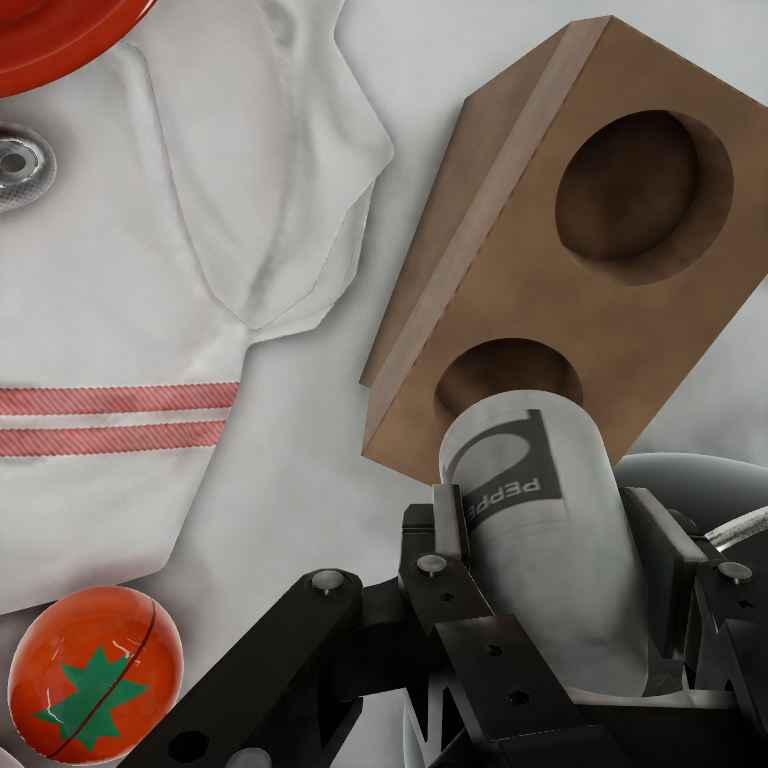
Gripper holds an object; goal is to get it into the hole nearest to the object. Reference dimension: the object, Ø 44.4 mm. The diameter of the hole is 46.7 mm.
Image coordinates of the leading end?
(519, 458)
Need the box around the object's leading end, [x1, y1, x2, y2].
[439, 389, 602, 519]
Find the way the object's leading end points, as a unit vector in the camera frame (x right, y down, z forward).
[0.04, -0.51, 0.86]
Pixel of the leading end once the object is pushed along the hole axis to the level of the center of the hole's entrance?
(507, 406)
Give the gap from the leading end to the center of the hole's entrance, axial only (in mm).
29.4 mm
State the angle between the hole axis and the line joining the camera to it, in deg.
30 degrees
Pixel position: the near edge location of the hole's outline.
(491, 340)
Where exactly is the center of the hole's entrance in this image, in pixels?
(507, 406)
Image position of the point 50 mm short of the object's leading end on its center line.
(552, 601)
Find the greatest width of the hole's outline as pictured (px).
151 px
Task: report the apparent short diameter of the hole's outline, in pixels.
129 px
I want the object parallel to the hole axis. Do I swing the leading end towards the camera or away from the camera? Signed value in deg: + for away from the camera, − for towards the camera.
+4
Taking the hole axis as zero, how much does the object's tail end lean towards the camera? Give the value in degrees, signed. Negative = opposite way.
-4
